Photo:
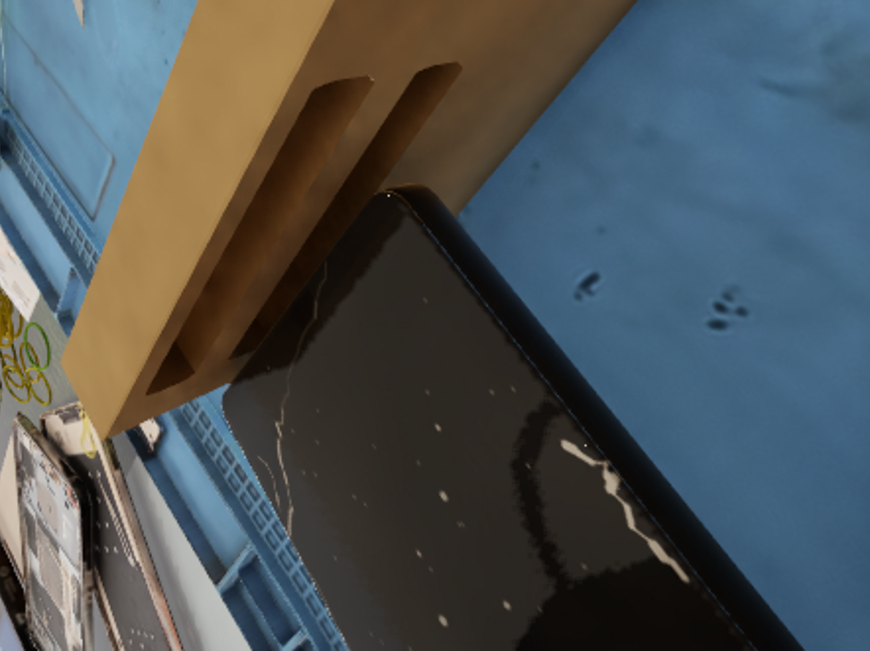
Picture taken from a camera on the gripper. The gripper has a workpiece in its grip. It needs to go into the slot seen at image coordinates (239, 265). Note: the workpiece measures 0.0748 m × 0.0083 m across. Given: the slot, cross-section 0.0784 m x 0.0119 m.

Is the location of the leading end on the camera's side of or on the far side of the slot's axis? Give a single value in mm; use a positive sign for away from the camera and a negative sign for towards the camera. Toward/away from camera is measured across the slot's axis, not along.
+22.7
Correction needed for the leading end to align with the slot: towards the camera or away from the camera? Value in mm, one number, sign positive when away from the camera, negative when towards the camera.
-22.7
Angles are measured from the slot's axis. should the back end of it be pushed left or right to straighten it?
right
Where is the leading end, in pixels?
(299, 302)
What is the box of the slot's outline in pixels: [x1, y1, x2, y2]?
[142, 73, 380, 399]
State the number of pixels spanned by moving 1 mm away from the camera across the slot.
2.3
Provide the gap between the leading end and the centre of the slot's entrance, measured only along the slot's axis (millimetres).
3.9 mm
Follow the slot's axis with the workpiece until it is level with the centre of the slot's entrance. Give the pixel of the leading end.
(287, 286)
